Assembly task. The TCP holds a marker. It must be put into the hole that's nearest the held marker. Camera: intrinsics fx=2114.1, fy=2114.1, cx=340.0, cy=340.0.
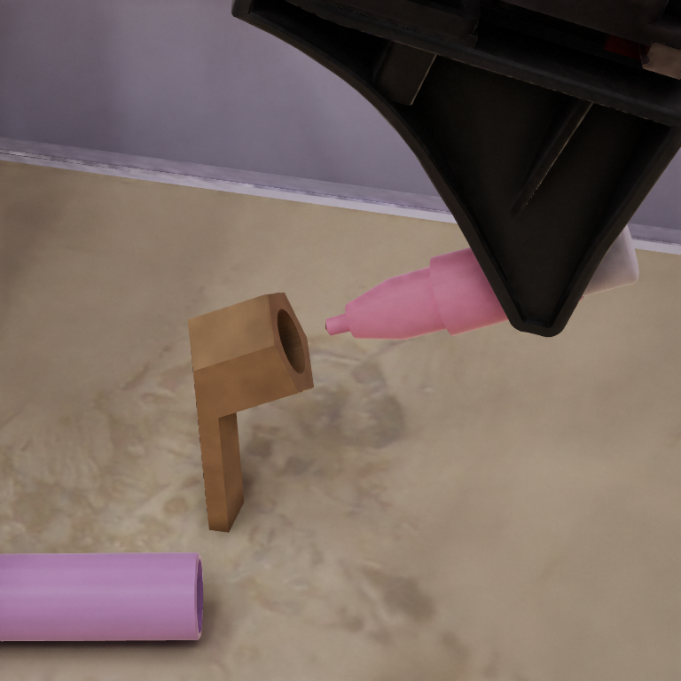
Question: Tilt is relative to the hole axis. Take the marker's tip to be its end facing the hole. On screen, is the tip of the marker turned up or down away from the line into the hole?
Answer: up

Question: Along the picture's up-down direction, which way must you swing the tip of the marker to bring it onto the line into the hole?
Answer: Downward

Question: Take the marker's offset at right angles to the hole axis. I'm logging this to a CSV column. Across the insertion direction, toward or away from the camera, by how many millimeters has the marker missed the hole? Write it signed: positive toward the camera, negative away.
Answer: 4

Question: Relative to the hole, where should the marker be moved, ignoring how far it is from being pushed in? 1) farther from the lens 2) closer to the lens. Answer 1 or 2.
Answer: 1
